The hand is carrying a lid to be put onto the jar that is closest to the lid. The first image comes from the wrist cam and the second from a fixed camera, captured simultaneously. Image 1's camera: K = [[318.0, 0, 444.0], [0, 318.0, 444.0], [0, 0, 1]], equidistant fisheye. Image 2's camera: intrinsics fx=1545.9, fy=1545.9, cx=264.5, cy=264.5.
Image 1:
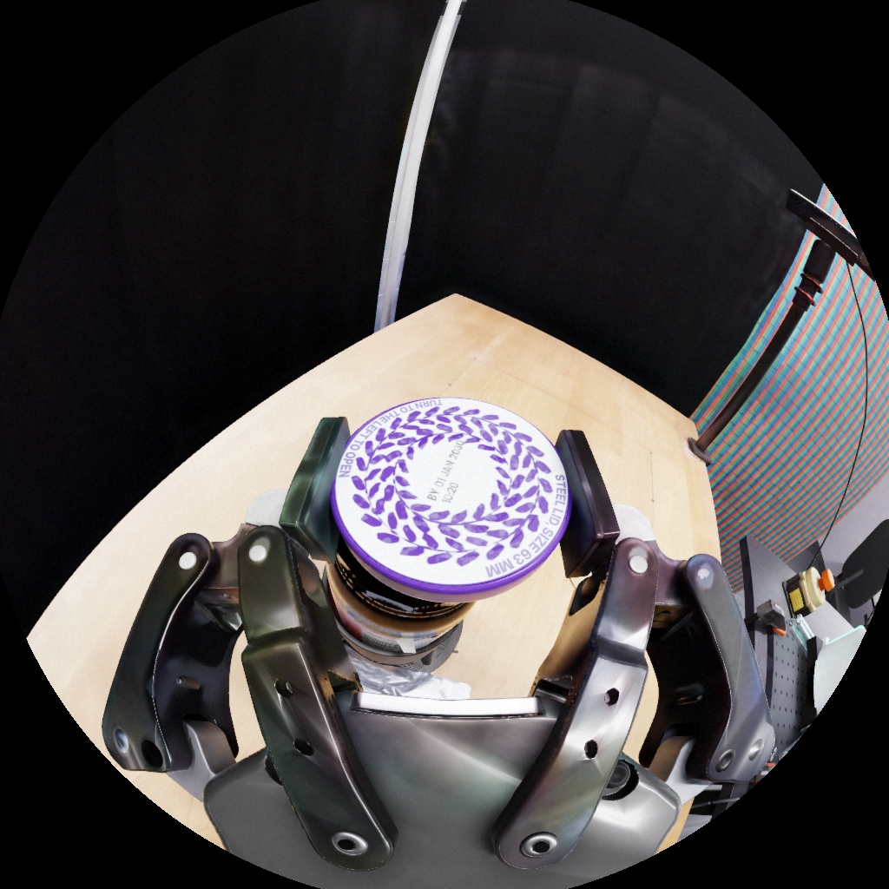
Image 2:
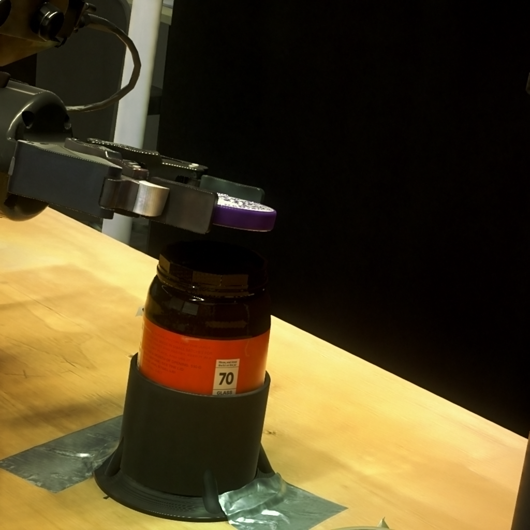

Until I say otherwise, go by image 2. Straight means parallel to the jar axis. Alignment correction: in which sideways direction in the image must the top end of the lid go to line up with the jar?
Left
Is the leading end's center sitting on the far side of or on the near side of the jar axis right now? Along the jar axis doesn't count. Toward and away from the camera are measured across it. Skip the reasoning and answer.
near side
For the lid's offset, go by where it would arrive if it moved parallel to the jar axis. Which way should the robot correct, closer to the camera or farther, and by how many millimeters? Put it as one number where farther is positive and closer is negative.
+4.9 mm
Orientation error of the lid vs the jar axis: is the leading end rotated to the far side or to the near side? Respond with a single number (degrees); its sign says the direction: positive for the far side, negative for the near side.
-9.6
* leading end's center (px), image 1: (451, 492)
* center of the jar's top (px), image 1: (418, 524)
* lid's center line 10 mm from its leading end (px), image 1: (452, 470)
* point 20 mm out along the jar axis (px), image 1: (429, 493)
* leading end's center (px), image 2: (212, 216)
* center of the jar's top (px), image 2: (214, 256)
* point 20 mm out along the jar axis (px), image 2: (218, 221)
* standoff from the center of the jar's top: 2.40 cm
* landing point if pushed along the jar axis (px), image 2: (208, 258)
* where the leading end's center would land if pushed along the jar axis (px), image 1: (434, 530)
